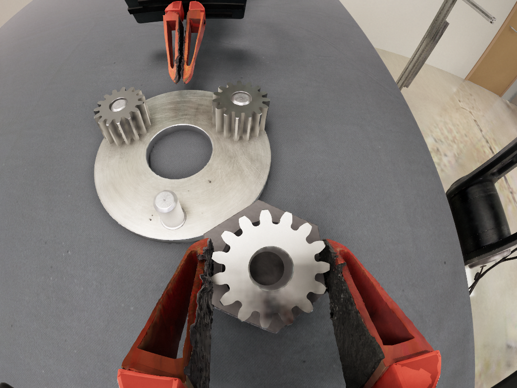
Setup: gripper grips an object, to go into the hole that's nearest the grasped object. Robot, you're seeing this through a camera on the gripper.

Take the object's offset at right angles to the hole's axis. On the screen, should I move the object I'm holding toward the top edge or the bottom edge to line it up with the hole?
top
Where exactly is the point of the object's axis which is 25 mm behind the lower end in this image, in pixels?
[271, 268]
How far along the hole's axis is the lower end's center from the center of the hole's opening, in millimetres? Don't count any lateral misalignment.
Hard to tell from nearly end-on: about 0 to 12 mm. A look from the side would help.
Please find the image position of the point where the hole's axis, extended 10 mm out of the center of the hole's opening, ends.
[270, 258]
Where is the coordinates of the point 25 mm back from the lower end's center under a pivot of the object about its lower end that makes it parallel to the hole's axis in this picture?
[277, 255]
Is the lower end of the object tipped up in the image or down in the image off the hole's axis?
up
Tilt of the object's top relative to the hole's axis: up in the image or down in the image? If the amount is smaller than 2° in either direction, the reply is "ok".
down
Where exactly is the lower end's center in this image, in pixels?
[266, 268]
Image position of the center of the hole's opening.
[267, 263]
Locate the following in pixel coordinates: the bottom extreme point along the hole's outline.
[267, 308]
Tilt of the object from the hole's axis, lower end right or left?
right
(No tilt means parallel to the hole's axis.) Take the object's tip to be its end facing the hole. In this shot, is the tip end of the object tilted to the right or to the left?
It's tilted to the right.
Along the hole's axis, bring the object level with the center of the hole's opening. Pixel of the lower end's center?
[263, 272]
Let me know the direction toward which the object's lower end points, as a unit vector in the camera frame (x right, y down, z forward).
[-0.03, 0.28, 0.96]
